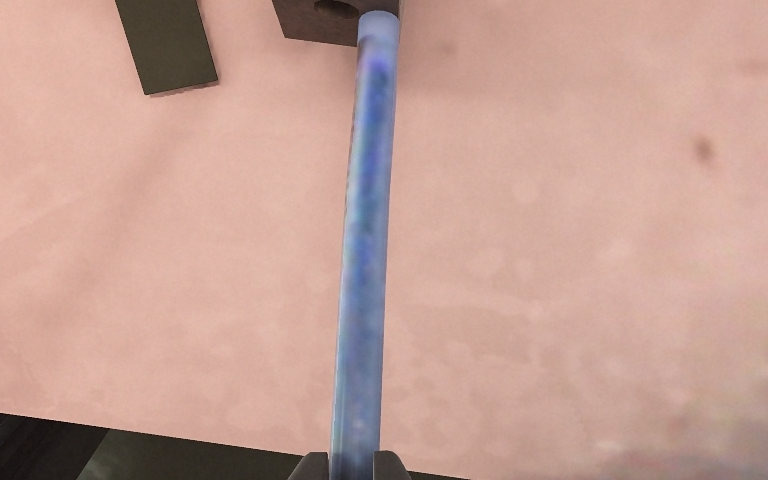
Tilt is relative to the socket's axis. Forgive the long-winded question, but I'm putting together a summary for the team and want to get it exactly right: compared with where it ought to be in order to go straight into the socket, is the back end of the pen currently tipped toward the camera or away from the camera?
Toward

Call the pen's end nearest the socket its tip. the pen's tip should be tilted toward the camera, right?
yes

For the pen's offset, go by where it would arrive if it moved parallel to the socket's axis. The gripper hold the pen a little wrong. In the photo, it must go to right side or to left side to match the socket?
Left side

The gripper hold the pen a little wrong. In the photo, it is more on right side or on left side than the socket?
Right side

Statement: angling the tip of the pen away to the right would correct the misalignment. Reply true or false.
true

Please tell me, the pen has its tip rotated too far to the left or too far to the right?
Too far to the left.
